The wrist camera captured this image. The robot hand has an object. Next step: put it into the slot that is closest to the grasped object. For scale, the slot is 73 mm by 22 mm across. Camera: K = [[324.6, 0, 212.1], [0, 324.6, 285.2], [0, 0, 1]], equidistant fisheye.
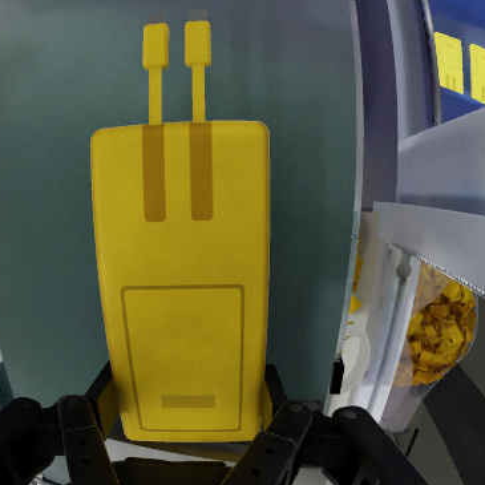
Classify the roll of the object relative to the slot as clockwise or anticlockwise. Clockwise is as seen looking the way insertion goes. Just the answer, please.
Anticlockwise
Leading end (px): (192,434)
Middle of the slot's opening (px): (192,432)
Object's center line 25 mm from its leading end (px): (189,396)
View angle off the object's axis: 48°
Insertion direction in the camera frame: [0.01, 0.96, 0.28]
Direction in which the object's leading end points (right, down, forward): [0.02, 0.96, 0.28]
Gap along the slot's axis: 1 mm
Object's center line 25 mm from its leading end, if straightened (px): (190,396)
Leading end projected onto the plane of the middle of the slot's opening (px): (192,436)
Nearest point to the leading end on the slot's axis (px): (192,430)
